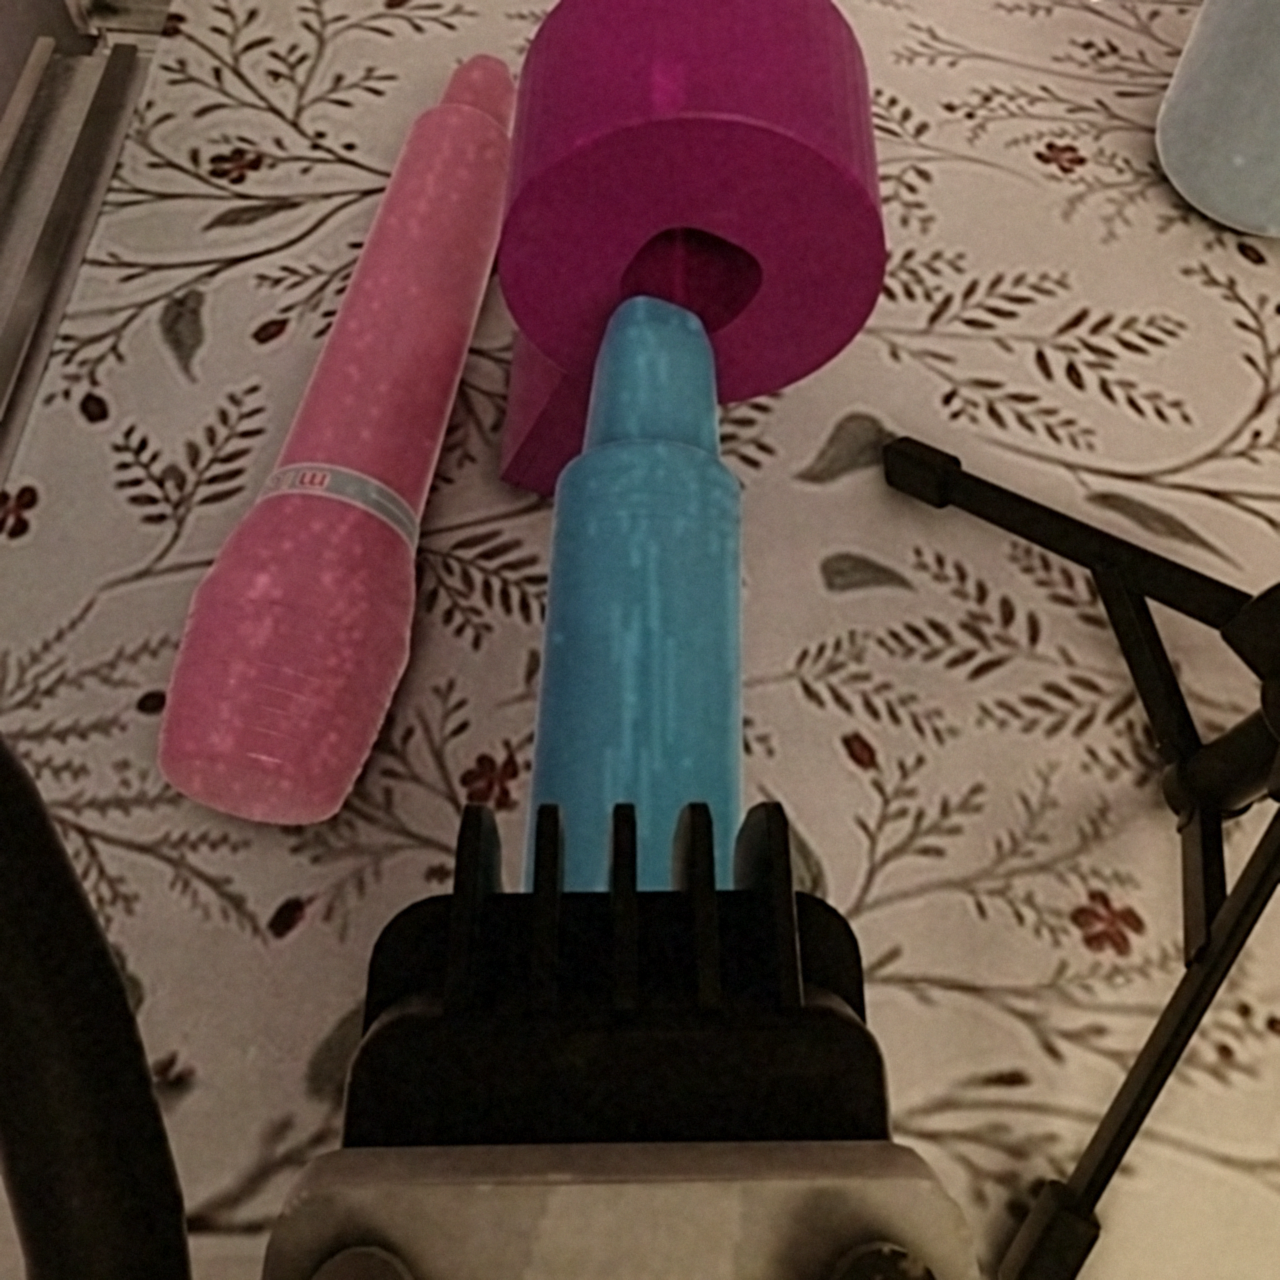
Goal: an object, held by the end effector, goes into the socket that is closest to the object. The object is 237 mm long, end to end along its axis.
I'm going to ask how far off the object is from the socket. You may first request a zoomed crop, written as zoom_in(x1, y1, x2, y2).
zoom_in(180, 0, 950, 770)
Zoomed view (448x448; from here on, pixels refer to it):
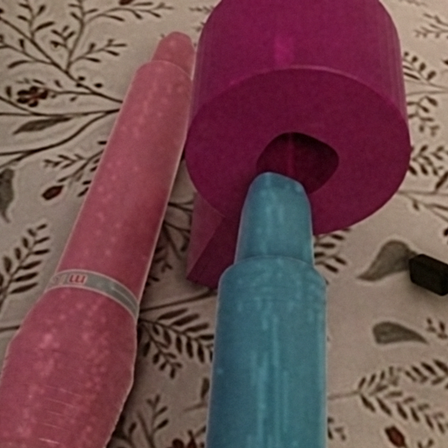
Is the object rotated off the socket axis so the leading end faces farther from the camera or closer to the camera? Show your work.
Leading end at [276, 188]
50 mm back along its center line: [271, 327]
If it were straight, that would be at [273, 319]
The difference has a component of 8.5 px farther from the camera
At about 1.84 px/mm, that's 8.5 / 1.84 = 4.6 mm
Its back end leans asin(4.6 / 50) = 5° that way, so its leading end points closer to the camera
So: closer
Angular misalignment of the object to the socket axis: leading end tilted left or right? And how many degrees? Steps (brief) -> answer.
Leading end at [276, 188]
50 mm back along its center line: [271, 327]
If it were straight, that would be at [273, 319]
The difference has a component of 2.1 px left
At about 3.46 px/mm, that's 2.1 / 3.46 = 0.6 mm
Its back end leans asin(0.6 / 50) = 1° that way, so its leading end points right
So: 1° right
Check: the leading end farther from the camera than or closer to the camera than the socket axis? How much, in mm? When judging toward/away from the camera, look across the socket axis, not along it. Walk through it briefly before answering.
Leading end at [276, 188], socket at [297, 165]
Gap along the axis ≈ 15.2 mm
Pushed straight in, it lands at [277, 153]
Its miss has a component of 11.5 px closer to the camera
Scale that way ≈ 2.25 px/mm
Offset = 11.5 / 2.25 = 5.1 mm
So: 5.1 mm closer
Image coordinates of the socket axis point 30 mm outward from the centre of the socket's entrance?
[296, 234]
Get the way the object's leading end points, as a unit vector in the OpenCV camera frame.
[0.04, -0.92, 0.38]
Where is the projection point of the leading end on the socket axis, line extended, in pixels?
[296, 199]
